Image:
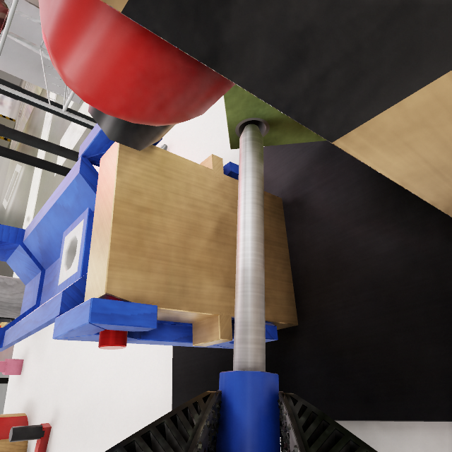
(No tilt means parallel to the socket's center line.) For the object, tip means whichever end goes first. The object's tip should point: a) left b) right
a

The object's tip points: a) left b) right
b

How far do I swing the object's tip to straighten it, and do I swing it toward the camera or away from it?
3.7°, toward the camera

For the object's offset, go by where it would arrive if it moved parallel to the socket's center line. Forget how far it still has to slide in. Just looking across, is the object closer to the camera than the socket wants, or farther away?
closer

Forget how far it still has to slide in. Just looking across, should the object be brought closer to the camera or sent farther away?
farther away

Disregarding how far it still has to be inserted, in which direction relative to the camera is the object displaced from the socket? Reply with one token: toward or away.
toward
